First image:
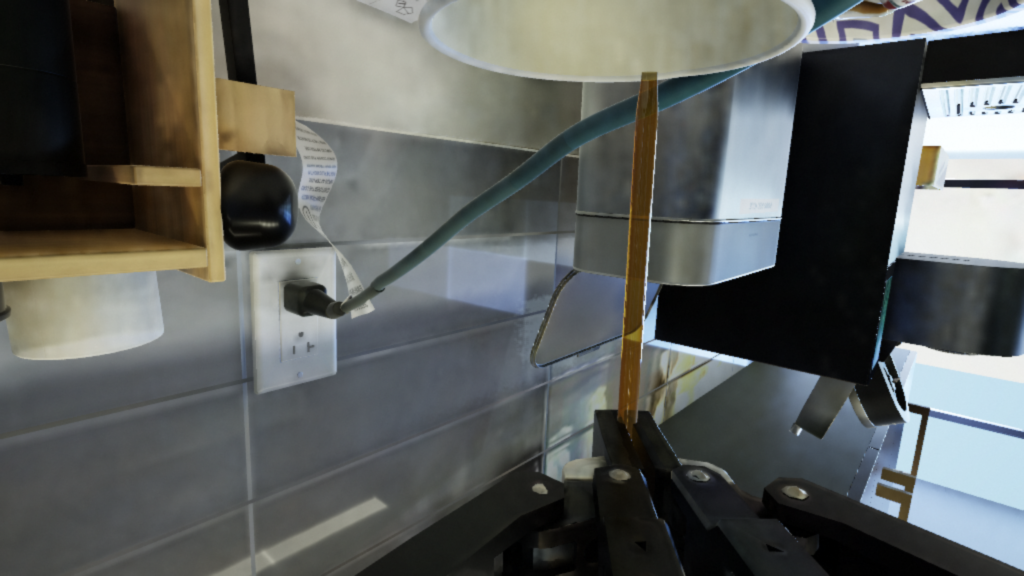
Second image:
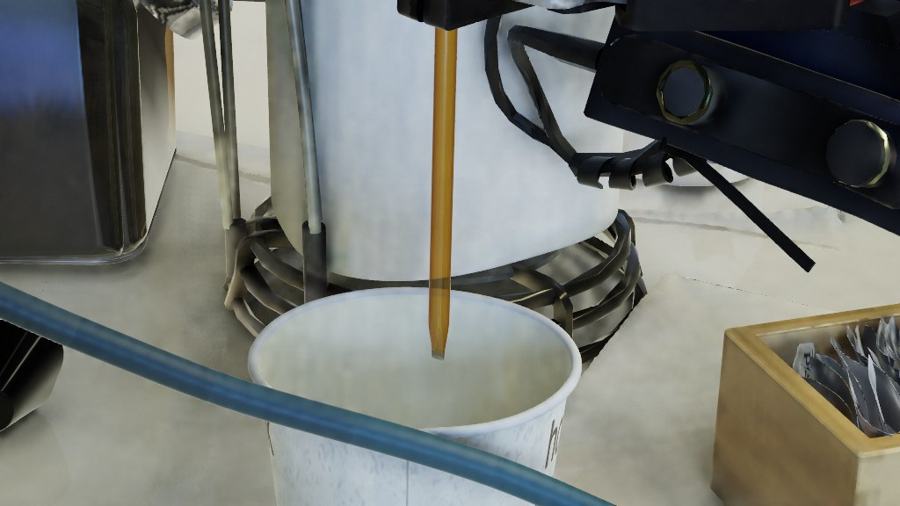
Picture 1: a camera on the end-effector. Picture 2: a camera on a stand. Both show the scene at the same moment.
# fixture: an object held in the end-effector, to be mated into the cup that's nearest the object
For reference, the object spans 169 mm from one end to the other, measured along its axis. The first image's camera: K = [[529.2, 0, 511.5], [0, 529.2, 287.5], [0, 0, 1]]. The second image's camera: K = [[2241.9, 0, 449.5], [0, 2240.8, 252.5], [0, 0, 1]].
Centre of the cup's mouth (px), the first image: (604, 44)
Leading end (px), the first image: (649, 72)
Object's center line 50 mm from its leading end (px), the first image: (636, 268)
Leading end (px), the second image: (437, 357)
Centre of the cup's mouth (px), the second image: (415, 355)
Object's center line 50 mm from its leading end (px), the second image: (442, 183)
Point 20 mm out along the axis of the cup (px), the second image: (416, 287)
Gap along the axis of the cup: 5.1 mm
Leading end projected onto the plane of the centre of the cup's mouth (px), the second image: (437, 375)
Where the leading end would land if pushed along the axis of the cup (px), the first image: (651, 50)
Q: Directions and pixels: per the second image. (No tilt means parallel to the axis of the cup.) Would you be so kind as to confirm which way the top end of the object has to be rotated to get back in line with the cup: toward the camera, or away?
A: Away
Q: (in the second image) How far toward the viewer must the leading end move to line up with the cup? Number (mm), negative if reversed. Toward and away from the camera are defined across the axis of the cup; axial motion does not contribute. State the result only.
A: -11.6
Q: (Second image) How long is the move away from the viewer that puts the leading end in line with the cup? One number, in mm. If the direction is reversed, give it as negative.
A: +11.6
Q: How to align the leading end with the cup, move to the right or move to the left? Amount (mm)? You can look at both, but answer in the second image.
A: Left, 6.1 mm
